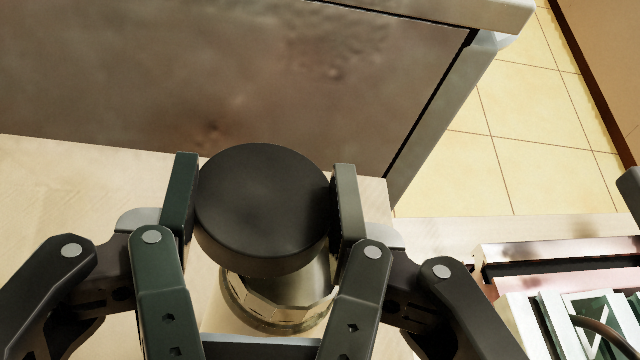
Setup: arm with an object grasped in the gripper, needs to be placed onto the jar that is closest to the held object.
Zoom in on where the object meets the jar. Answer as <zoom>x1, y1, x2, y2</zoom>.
<zoom>120, 50, 430, 360</zoom>
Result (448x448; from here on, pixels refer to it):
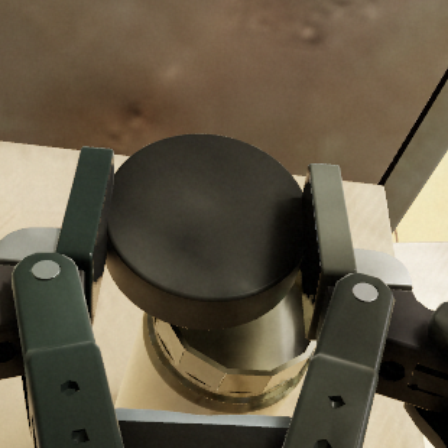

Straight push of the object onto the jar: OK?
No. Tilt the object's rear end 5.2 deg right, pivoting on its leading end. Shift the object 14.4 mm right and 6.2 mm closer to the camera. Then slide it straight on.
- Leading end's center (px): (203,243)
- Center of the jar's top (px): (245,296)
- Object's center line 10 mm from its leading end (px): (208,218)
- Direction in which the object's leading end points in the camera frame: [-0.18, 0.61, 0.77]
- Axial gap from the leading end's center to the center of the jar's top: 5.0 mm
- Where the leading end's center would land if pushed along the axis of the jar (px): (199,253)
